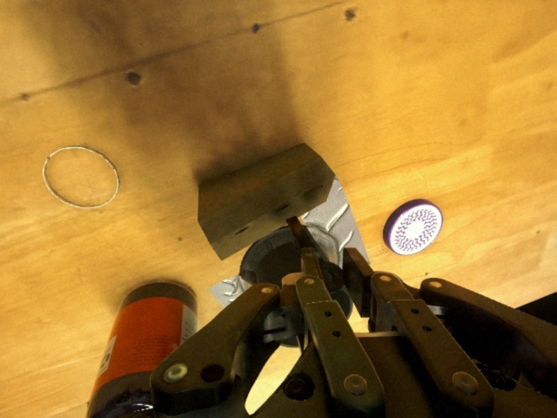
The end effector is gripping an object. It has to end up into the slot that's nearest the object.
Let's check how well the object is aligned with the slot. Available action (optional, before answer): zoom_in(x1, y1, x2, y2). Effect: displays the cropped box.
zoom_in(240, 180, 340, 280)
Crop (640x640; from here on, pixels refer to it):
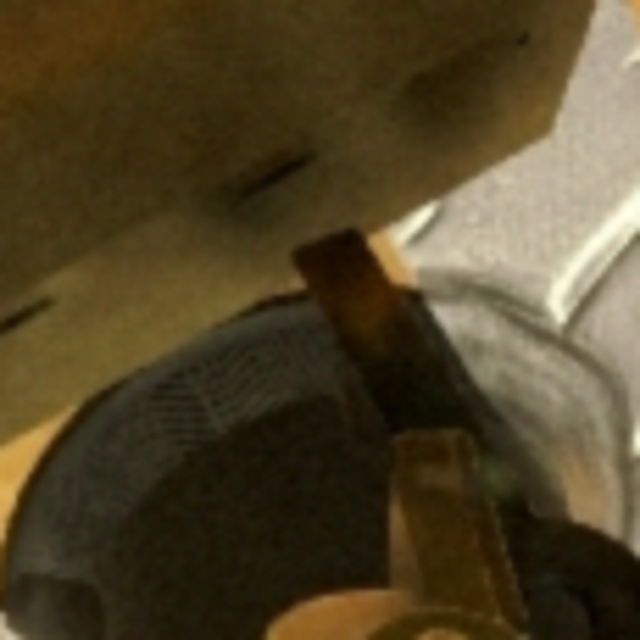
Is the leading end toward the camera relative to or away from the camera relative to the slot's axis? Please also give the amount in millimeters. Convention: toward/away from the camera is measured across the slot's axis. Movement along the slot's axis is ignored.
toward, 2.4 mm
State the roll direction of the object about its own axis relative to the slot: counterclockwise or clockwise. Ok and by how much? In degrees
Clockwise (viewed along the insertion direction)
Hard to tell from this view: somewhere between 33° clockwise and 0°. A closer look or another angle would help.
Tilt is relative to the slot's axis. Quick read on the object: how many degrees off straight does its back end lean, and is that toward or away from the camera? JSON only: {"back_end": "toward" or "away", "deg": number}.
{"back_end": "toward", "deg": 12}
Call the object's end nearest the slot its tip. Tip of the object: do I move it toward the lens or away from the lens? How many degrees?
Toward the lens, 12°
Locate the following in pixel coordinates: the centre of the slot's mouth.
(276, 176)
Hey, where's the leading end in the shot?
(322, 237)
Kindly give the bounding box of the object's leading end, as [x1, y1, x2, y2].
[288, 223, 356, 254]
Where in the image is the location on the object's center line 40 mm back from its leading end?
(516, 551)
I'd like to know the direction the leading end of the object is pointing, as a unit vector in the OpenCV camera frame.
[-0.43, -0.72, 0.54]
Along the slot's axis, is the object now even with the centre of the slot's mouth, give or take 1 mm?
no
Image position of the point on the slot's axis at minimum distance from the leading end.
(323, 245)
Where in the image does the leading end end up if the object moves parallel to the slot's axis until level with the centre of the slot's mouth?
(274, 168)
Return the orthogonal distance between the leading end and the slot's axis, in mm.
2.4 mm
